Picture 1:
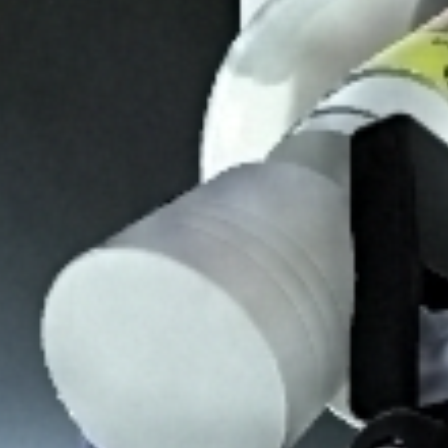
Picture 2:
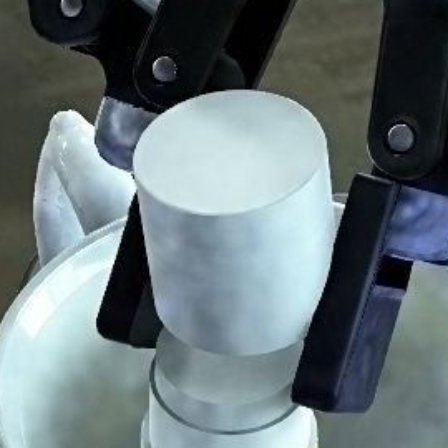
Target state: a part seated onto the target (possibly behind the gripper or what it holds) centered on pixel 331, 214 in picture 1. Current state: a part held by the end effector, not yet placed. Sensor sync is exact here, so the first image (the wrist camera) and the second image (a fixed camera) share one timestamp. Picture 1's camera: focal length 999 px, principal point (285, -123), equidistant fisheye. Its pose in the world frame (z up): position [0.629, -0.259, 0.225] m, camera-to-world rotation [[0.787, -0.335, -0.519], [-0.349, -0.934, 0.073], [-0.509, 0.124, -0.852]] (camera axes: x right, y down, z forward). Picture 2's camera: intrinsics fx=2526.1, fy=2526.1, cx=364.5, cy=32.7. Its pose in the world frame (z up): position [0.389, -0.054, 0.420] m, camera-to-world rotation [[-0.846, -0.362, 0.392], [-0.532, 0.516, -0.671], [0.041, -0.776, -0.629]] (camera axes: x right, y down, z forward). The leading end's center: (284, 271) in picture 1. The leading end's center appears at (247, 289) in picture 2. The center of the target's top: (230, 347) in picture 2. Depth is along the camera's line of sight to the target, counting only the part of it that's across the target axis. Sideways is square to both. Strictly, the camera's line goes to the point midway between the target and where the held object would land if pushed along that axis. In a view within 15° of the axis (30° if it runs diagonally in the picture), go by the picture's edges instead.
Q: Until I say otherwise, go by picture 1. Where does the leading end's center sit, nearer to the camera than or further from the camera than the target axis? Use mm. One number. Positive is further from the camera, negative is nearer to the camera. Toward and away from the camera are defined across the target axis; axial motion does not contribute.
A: 2.5

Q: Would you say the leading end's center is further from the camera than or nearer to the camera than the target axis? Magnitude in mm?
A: 2.5 mm further

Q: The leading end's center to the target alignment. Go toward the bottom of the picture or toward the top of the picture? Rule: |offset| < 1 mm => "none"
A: up

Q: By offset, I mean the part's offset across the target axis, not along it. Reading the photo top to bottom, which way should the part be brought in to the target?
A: Toward the top

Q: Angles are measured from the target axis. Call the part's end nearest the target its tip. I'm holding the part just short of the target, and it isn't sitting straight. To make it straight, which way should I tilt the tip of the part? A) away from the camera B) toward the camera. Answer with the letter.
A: B

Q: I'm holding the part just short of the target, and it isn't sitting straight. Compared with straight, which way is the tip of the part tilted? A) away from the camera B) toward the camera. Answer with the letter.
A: A
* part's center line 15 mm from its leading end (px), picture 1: (225, 321)
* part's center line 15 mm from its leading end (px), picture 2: (238, 221)
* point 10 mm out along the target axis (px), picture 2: (230, 304)
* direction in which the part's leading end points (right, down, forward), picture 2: [0.07, 0.79, 0.61]
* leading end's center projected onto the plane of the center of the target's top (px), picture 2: (247, 341)
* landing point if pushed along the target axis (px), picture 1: (329, 233)
